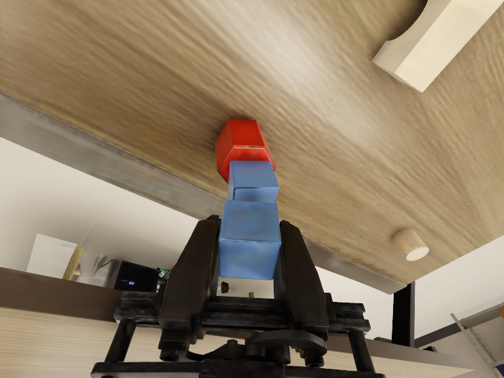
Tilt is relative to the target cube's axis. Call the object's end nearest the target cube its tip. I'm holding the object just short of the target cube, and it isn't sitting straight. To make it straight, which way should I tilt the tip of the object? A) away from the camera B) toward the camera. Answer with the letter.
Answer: B
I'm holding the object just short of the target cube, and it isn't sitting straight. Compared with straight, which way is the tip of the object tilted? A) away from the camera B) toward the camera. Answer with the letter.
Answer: A
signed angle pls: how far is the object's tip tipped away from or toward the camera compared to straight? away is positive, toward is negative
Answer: +6°
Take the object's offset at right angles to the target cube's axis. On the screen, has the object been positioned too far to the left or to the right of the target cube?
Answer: It has been positioned too far to the left.
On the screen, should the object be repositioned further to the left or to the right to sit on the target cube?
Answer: It should be repositioned further to the right.
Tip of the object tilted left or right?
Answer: Right
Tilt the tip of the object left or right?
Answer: Left
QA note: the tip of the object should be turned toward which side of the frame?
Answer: Left
